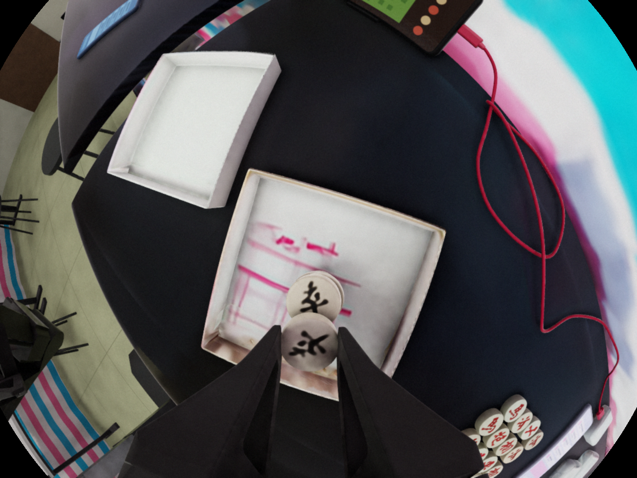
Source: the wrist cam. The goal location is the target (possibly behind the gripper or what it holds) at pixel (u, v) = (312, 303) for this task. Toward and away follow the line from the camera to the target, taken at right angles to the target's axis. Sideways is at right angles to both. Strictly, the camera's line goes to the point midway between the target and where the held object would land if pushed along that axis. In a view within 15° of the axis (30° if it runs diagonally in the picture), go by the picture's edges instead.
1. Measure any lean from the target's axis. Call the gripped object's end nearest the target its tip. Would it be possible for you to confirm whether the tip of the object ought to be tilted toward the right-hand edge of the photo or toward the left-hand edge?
It ought to be tilted toward the right-hand edge.
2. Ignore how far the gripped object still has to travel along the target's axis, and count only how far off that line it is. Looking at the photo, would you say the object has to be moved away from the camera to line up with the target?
No
